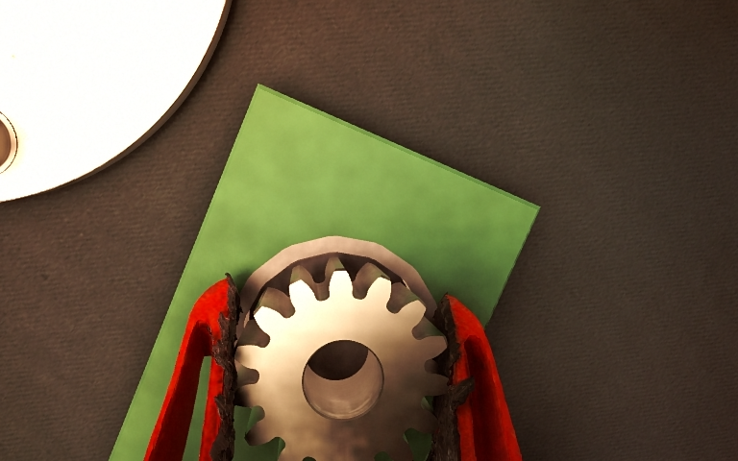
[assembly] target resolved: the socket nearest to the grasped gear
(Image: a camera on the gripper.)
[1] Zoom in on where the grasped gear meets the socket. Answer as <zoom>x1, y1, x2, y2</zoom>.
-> <zoom>160, 131, 490, 461</zoom>
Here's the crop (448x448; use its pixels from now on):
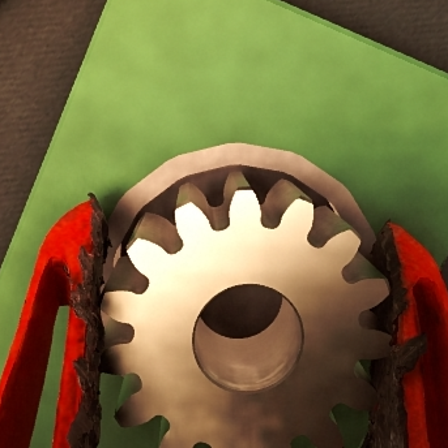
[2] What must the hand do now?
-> Tilt the grasped gear's back end 6 degrees farther from the camera, pivoting on its leading end. Then push it straight in.
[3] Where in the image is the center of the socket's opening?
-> (238, 288)
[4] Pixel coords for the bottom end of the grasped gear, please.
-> (239, 294)
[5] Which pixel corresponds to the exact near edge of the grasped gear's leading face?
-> (219, 172)
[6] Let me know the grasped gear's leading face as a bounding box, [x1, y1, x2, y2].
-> [113, 171, 360, 415]
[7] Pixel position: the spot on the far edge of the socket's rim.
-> (256, 404)
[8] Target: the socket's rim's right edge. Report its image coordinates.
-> (361, 266)
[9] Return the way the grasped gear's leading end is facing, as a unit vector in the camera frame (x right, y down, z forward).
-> [-0.11, -0.04, 0.99]
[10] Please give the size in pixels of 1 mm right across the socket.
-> 5.8
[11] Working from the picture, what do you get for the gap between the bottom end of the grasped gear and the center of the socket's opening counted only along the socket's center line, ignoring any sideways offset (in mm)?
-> 3
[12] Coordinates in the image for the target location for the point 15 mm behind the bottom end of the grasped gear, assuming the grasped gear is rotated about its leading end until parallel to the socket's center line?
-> (244, 328)
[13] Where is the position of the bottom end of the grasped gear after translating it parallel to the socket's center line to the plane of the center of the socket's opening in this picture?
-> (238, 289)
